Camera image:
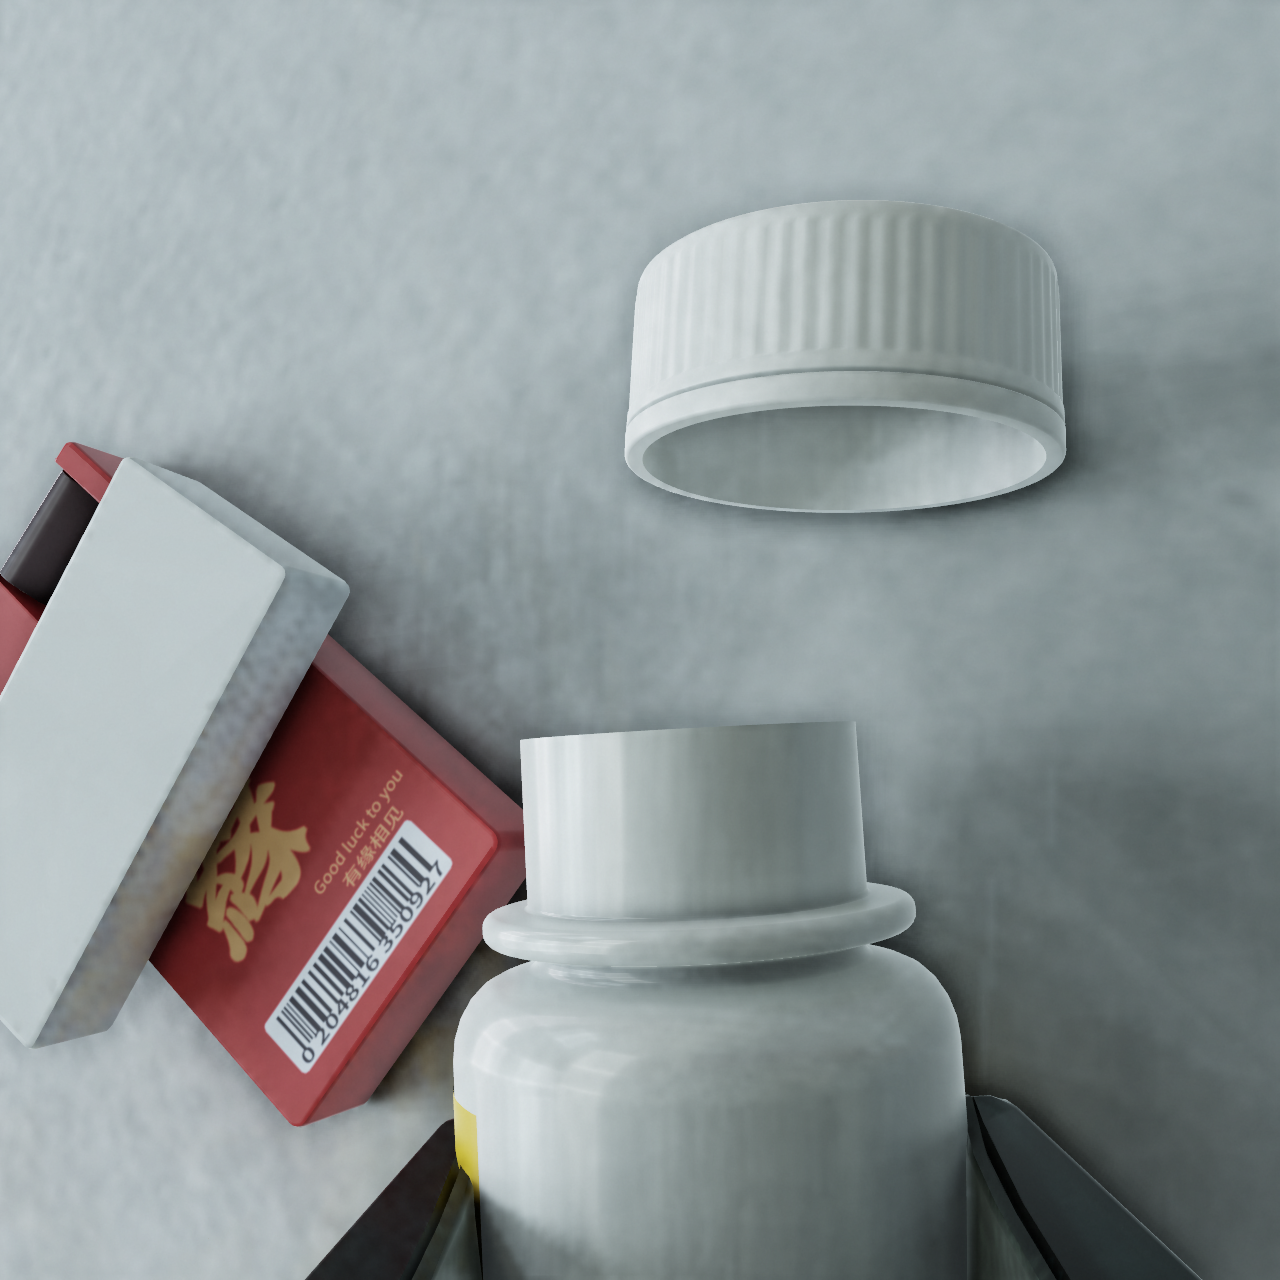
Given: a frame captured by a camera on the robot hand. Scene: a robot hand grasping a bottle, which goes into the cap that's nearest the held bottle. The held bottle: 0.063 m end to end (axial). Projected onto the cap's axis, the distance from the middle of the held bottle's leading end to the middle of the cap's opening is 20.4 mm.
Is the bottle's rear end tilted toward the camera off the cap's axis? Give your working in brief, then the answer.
Leading end at (687, 731)
30 mm back along its center line: (710, 1146)
If it were straight, that would be at (674, 1150)
The difference has a component of 4.3 px away from the camera
At about 3.9 px/mm, that's 4.3 / 3.9 = 1.1 mm
Its rear end leans asin(1.1 / 30) = 2° that way, so its leading end points toward the camera
=> no
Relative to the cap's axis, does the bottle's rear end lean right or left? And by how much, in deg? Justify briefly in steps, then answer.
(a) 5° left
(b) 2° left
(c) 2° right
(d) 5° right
Leading end at (687, 731)
30 mm back along its center line: (710, 1146)
If it were straight, that would be at (674, 1150)
The difference has a component of 35.6 px right
At about 13.9 px/mm, that's 35.6 / 13.9 = 2.6 mm
Its rear end leans asin(2.6 / 30) = 5° that way, so its leading end points left
=> d
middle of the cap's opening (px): (839, 465)
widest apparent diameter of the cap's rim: 404 px
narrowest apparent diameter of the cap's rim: 104 px
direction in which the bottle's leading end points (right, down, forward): [-0.05, -0.99, 0.09]
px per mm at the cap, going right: 13.4
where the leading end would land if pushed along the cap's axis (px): (695, 464)
